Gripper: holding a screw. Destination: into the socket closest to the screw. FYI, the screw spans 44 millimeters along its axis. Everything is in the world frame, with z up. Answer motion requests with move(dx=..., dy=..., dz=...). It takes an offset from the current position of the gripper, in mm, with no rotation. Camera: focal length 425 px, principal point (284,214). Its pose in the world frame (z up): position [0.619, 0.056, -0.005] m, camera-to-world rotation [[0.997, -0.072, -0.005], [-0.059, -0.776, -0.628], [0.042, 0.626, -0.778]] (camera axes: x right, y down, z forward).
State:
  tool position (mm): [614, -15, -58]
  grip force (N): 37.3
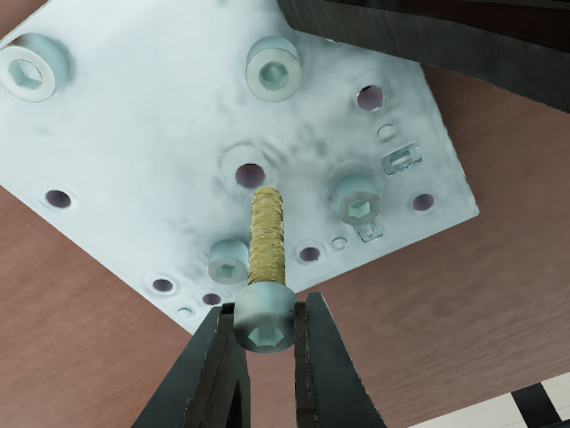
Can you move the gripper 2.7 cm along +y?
move(dx=0, dy=27, dz=0)
